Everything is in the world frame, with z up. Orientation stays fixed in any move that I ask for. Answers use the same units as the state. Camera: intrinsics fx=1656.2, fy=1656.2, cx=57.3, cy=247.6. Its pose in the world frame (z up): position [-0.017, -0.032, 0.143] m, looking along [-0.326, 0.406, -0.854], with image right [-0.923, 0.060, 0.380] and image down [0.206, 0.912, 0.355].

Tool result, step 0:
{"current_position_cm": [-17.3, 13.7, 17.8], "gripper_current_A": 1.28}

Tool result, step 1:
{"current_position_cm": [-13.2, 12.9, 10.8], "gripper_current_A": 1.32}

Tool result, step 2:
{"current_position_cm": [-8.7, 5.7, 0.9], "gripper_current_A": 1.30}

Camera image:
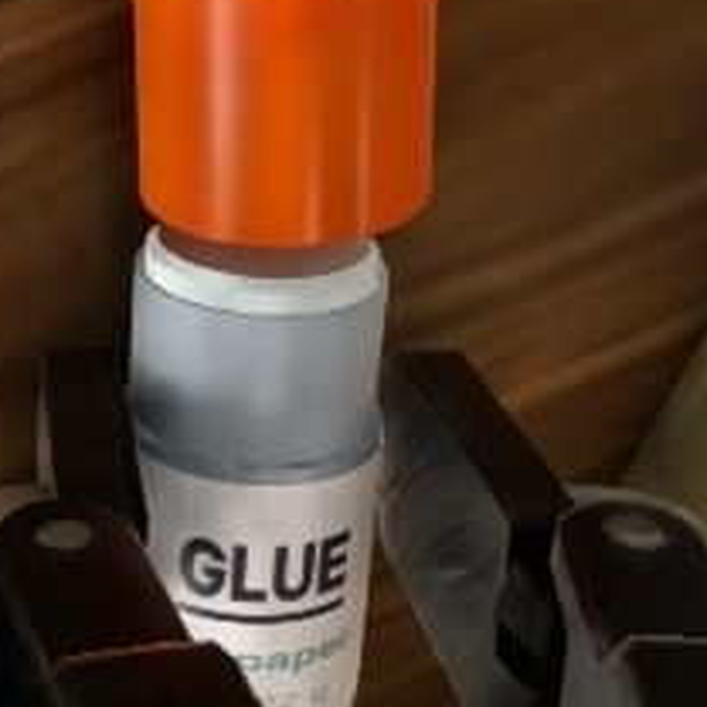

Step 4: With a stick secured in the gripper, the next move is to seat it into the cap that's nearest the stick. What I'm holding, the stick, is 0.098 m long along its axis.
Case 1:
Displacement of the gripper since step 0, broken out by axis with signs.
[8.6, -8.0, -16.9]
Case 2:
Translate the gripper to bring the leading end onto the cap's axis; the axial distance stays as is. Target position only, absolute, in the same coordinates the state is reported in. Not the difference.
[-8.9, 5.7, 1.0]
